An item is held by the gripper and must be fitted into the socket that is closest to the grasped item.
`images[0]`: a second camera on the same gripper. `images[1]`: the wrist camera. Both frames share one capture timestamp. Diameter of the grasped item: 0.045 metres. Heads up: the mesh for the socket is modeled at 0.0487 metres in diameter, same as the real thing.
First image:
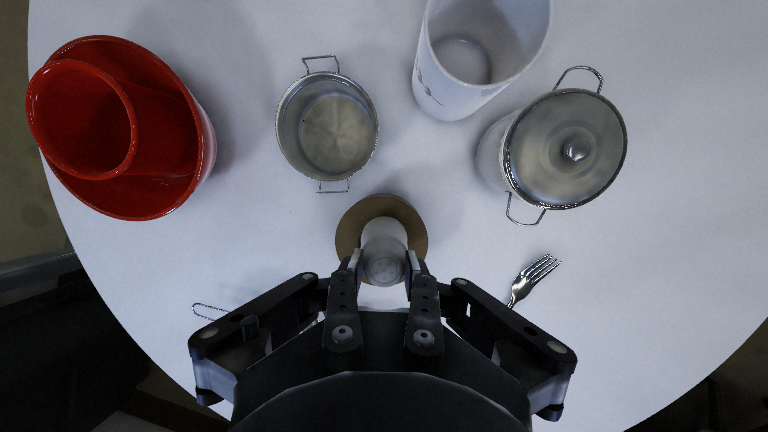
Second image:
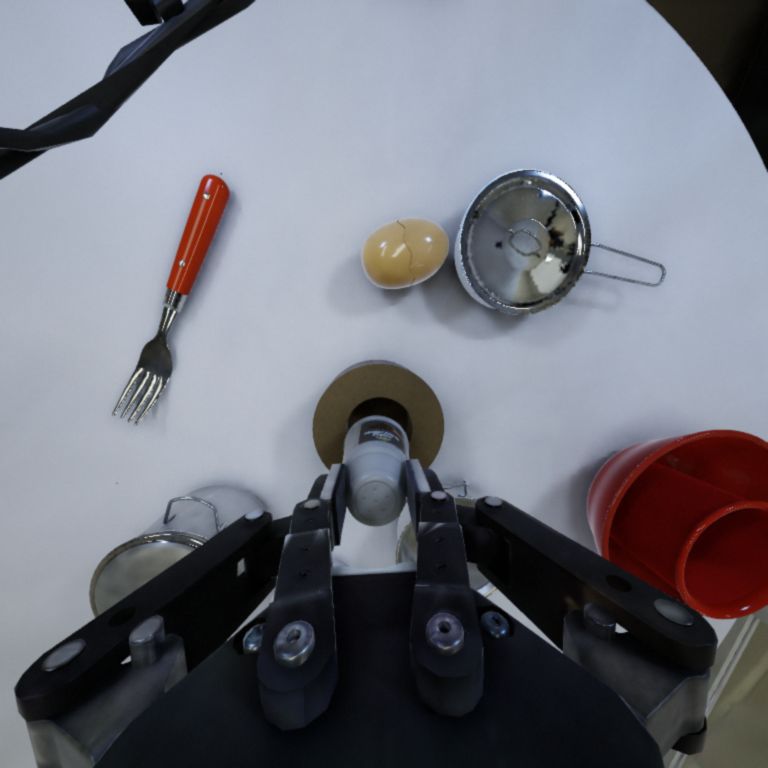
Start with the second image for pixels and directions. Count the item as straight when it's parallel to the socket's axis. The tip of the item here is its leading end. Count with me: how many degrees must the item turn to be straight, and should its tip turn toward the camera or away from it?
1.7 degrees, toward the camera.
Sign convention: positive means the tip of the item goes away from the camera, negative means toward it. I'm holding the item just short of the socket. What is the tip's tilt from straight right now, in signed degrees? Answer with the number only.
1.7
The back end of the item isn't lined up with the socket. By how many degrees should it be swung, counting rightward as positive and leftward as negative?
+2.8°
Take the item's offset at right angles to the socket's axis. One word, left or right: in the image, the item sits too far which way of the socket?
left
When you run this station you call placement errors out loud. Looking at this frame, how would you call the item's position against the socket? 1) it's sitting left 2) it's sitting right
1
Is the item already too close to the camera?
No
